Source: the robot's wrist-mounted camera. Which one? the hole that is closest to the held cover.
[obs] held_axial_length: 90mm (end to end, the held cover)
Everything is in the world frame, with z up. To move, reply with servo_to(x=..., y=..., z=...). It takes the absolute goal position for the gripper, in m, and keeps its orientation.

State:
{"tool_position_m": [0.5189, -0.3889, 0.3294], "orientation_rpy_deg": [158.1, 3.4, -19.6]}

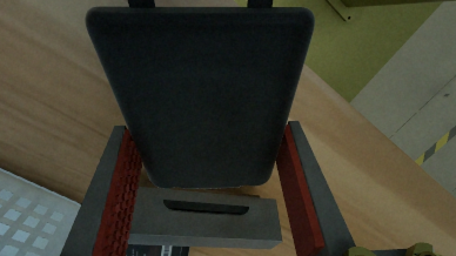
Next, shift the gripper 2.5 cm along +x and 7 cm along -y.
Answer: servo_to(x=0.5439, y=-0.4589, z=0.3294)
